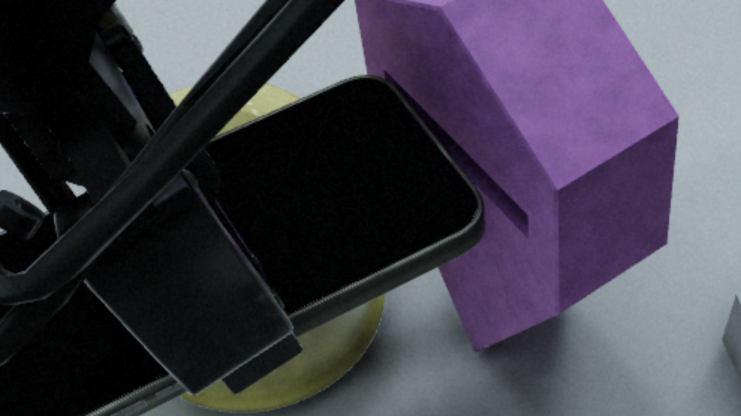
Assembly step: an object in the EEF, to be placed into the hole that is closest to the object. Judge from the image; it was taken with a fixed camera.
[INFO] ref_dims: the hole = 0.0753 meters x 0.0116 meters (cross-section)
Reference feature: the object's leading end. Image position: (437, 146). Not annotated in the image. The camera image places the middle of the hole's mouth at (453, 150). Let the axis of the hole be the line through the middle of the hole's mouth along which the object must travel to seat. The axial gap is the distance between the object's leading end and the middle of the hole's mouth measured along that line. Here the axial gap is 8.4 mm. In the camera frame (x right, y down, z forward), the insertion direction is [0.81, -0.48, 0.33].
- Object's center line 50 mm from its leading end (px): (283, 218)
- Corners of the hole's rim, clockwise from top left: (383, 68), (527, 215), (528, 239), (387, 93)
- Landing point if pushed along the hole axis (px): (460, 132)
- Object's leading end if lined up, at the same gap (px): (430, 163)
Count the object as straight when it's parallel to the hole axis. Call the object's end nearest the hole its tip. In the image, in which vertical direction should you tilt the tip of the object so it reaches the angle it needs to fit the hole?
Up
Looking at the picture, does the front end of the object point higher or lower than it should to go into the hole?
lower
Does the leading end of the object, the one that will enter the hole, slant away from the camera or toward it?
toward
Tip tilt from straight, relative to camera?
3° toward the camera.
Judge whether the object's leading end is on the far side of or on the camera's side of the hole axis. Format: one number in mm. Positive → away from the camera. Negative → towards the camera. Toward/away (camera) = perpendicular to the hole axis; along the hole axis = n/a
-13.5
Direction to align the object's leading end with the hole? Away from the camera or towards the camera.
Away
